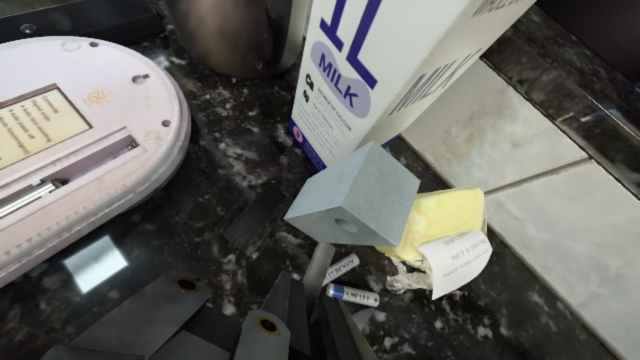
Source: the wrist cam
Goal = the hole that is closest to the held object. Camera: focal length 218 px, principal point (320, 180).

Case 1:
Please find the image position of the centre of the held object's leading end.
(327, 244)
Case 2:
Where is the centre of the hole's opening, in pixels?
(346, 225)
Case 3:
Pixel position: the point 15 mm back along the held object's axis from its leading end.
(317, 270)
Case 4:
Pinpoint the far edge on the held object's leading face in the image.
(326, 247)
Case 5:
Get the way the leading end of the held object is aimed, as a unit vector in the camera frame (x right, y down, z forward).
[0.37, -0.73, 0.58]
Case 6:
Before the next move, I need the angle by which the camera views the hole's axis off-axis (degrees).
72
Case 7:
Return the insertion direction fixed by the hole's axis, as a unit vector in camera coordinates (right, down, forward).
[0.46, -0.78, 0.43]
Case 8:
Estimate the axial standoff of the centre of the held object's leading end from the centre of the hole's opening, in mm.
13.1
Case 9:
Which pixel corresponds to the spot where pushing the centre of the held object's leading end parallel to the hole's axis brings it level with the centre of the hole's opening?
(336, 224)
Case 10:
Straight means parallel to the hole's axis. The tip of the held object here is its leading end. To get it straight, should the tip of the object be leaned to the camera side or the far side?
Lean it 9° to the camera side.
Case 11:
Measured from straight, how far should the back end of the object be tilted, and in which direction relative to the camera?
9°, away from the camera
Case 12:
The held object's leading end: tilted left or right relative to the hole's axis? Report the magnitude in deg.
5° left
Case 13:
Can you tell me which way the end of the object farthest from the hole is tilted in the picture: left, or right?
Right
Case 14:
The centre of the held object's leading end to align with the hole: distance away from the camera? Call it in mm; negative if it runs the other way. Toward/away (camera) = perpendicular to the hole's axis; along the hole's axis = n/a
-7.0
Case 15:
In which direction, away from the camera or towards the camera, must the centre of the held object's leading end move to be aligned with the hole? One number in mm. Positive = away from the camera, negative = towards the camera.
-7.0
